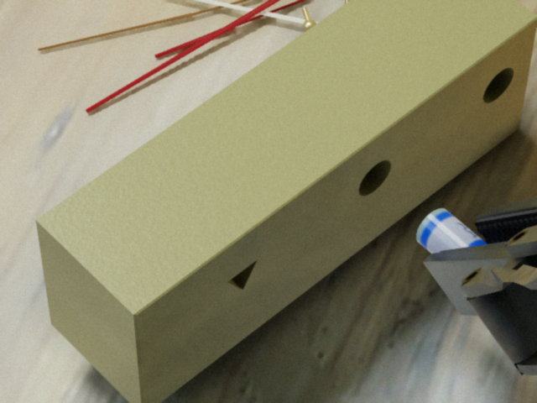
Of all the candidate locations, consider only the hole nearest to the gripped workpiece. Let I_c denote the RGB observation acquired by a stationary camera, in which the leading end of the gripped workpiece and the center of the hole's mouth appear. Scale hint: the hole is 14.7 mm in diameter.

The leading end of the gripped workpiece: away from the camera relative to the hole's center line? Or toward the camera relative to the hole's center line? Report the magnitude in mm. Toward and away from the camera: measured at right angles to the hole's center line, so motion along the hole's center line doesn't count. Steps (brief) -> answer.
Leading end at (430, 224), hole at (374, 178)
Gap along the axis ≈ 26.0 mm
Pushed straight in, it lands at (375, 177)
Its miss has a component of 0.4 px toward the camera
Scale that way ≈ 1.21 px/mm
Offset = 0.4 / 1.21 = 0.3 mm
Answer: Toward, 0.3 mm
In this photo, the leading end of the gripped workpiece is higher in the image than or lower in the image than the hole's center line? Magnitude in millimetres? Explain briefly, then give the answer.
Leading end at (430, 224), hole at (374, 178)
Gap along the axis ≈ 26.0 mm
Pushed straight in, it lands at (375, 177)
Its miss has a component of 1.0 px up in the image
Scale that way ≈ 3.03 px/mm
Offset = 1.0 / 3.03 = 0.3 mm
Answer: Higher, 0.3 mm
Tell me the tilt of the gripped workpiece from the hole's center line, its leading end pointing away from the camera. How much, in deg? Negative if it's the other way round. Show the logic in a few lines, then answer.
If it were straight, the gripped workpiece would be seen about 68° from end-on
It's seen about 63° from end-on
Its rear end leans 68 - 63 = 5° toward the camera, so its leading end points away from the camera
Answer: 5
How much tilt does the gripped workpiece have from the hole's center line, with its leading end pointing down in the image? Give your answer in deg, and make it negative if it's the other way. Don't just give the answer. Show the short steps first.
Leading end at (430, 224)
10 mm back along its center line: (452, 242)
If it were straight, that would be at (452, 243)
The difference has a component of 0.4 px up in the image
At about 3.1 px/mm, that's 0.4 / 3.1 = 0.1 mm
Its rear end leans asin(0.1 / 10) = 1° that way, so its leading end points down in the image
Answer: 1
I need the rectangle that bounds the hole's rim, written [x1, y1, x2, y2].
[358, 160, 391, 196]
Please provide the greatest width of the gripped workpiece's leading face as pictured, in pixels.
43 px
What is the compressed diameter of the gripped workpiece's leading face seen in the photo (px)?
20 px
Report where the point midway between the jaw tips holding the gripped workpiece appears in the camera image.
(477, 261)
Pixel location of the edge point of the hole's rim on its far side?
(381, 183)
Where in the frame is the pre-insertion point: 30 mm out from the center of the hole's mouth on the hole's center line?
(439, 233)
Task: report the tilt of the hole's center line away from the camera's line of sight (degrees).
66°
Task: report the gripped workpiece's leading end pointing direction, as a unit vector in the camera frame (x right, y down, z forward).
[-0.64, -0.57, 0.51]
